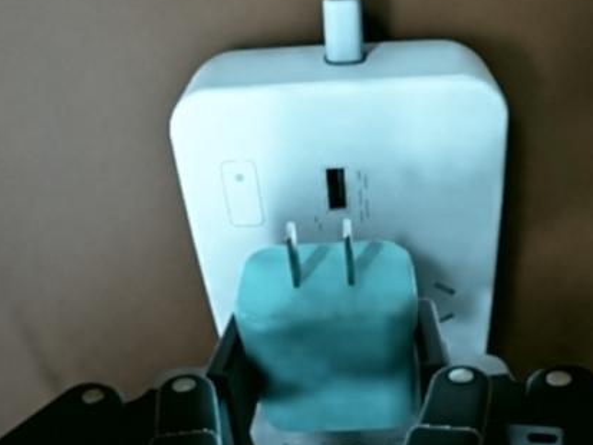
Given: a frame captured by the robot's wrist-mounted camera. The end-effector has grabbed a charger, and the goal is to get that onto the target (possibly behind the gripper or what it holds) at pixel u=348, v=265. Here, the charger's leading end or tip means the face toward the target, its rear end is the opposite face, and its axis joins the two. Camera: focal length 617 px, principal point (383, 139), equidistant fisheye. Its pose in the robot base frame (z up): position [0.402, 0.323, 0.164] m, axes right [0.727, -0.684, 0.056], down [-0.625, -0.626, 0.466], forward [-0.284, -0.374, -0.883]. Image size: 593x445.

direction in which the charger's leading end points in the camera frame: [-0.05, -0.47, 0.88]
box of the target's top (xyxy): [161, 77, 511, 390]

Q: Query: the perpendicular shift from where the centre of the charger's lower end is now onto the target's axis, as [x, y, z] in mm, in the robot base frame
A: [5.4, -0.8, 0.0]
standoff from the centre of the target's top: 11.8 mm

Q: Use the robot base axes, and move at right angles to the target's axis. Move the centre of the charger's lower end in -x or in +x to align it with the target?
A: +x
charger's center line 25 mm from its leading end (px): (331, 370)
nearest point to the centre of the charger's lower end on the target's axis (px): (349, 292)

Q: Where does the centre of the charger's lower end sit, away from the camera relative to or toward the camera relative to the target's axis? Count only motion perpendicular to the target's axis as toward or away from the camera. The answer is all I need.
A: away
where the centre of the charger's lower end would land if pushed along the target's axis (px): (333, 274)
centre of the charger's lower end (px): (333, 301)

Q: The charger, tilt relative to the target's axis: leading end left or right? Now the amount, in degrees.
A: 0 degrees

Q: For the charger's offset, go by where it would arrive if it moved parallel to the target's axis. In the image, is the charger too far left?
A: Yes

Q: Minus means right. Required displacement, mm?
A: -4.4 mm

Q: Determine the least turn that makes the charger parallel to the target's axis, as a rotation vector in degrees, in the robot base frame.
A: [0, 1, 0]

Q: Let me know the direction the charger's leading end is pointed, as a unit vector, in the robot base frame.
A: [0.01, 0.00, -1.00]
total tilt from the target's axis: 1 degree
